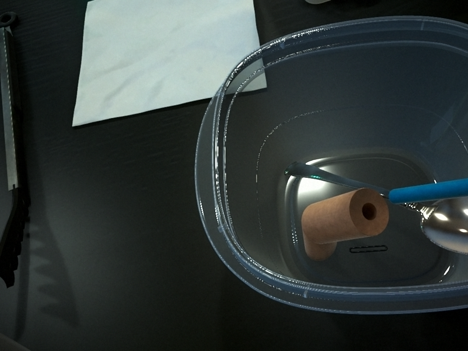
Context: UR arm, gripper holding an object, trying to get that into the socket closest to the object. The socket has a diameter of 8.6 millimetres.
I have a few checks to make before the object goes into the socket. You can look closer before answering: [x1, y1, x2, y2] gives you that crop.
[338, 140, 468, 270]
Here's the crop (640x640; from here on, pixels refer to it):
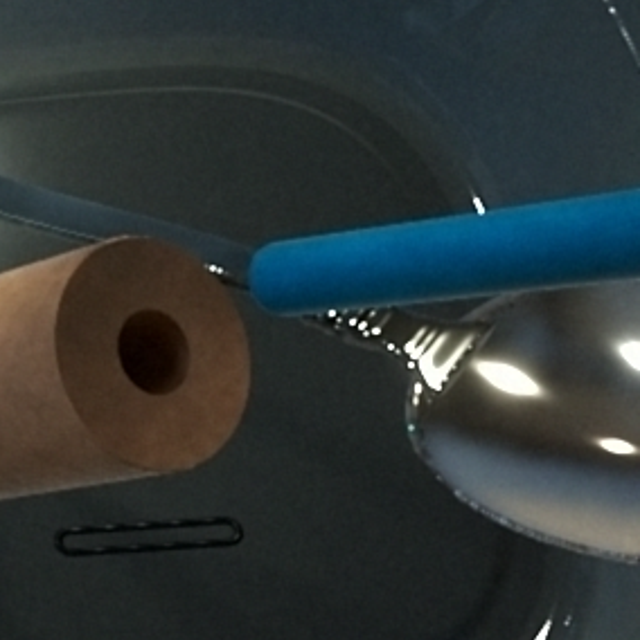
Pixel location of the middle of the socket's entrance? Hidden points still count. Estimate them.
[154, 351]
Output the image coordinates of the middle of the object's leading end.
[272, 280]
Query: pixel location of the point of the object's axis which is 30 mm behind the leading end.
[531, 248]
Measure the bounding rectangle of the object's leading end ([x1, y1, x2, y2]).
[243, 243, 300, 317]
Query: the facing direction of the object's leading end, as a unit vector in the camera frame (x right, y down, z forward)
[-0.41, 0.13, 0.90]
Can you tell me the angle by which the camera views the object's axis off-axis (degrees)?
44 degrees
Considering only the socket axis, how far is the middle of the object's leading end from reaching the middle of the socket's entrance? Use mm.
8.1 mm
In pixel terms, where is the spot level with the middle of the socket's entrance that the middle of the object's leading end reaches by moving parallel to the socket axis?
[216, 295]
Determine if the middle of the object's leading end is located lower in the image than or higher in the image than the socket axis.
Higher
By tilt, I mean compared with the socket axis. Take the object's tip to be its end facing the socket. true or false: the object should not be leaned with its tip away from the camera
false
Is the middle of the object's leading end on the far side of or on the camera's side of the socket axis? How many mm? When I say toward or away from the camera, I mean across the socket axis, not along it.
Far side, 9.4 mm
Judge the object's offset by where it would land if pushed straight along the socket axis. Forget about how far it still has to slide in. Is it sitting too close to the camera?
No
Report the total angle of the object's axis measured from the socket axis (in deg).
6 degrees
